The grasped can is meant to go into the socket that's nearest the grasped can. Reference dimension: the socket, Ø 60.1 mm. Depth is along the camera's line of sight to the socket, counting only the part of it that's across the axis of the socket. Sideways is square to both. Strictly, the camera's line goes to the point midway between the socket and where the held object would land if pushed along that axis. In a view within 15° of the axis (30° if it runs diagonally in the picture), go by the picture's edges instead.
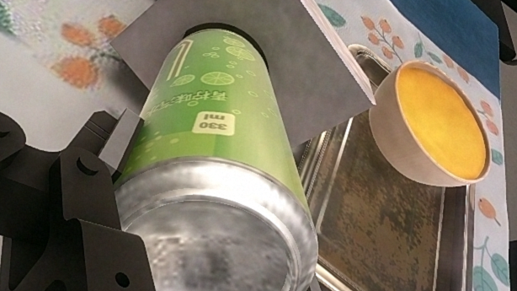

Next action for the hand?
Swing the grasped can's back end 8° to the left and 9° away from the viewer, pivoting on its leading end. Then slide it straight in.
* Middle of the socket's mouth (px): (216, 74)
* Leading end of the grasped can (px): (214, 77)
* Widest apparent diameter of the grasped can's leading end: 99 px
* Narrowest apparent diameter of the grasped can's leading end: 94 px
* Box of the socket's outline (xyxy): [166, 22, 268, 120]
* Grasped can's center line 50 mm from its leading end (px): (211, 113)
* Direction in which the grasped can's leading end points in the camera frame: [0.06, -0.41, 0.91]
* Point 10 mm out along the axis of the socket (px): (212, 81)
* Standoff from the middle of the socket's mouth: 5.7 mm
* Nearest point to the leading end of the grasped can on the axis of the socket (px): (214, 78)
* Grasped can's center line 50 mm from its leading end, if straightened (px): (190, 119)
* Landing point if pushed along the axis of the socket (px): (216, 74)
